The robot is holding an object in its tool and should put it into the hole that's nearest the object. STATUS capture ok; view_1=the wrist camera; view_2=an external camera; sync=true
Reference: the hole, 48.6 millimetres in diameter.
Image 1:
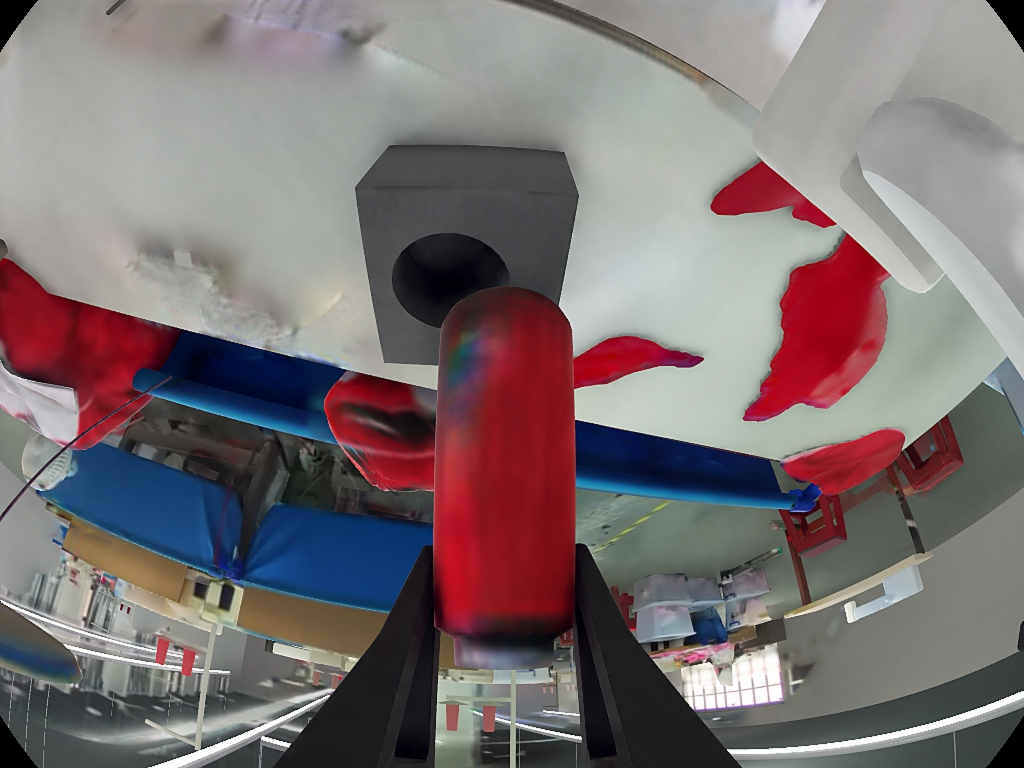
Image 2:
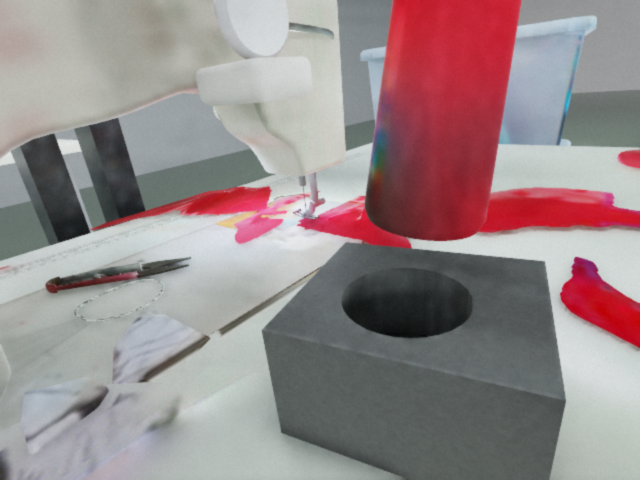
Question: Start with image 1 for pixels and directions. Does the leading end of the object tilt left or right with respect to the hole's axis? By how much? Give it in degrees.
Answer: 1° left
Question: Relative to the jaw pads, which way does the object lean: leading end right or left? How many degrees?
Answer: 1° right
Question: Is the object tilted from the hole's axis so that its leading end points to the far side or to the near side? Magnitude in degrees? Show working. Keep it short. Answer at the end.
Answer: Leading end at (506, 330)
50 mm back along its center line: (505, 458)
If it were straight, that would be at (504, 448)
The difference has a component of 11.3 px to the far side
At about 1.8 px/mm, that's 11.3 / 1.8 = 6.3 mm
Its rear end leans asin(6.3 / 50) = 7° that way, so its leading end points to the near side
So: 7° to the near side
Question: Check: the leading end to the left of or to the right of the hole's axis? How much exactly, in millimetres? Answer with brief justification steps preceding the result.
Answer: Leading end at (506, 330), hole at (450, 285)
Gap along the axis ≈ 24.2 mm
Pushed straight in, it lands at (507, 291)
Its miss has a component of 57.2 px right
Scale that way ≈ 2.47 px/mm
Offset = 57.2 / 2.47 = 23.2 mm
So: 23.2 mm right
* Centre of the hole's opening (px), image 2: (405, 297)
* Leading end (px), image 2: (421, 217)
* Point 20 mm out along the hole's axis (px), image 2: (404, 249)
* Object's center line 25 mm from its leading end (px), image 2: (431, 156)
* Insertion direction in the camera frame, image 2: [0.10, 0.92, 0.38]
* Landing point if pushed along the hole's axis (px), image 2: (421, 270)
